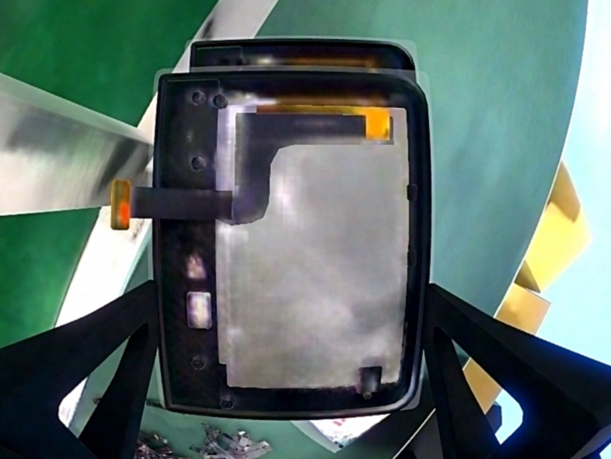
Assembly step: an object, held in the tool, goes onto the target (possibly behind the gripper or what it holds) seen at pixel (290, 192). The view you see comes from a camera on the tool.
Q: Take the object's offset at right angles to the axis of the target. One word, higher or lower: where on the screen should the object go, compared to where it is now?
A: higher
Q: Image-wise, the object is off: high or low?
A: Low
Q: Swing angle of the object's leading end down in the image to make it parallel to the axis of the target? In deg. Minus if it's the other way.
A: -0.7
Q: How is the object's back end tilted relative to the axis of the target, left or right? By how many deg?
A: 0.6 degrees right
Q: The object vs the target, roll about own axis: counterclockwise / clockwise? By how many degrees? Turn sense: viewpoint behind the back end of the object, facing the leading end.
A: 0.7 degrees clockwise
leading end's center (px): (292, 256)
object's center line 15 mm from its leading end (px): (293, 265)
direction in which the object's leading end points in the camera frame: [0.00, 0.09, 1.00]
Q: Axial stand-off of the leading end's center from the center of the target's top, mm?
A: Can't tell exactly when looking along the axis: probably 11 to 24 mm. A look from the side would settle it.
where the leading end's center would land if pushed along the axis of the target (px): (291, 249)
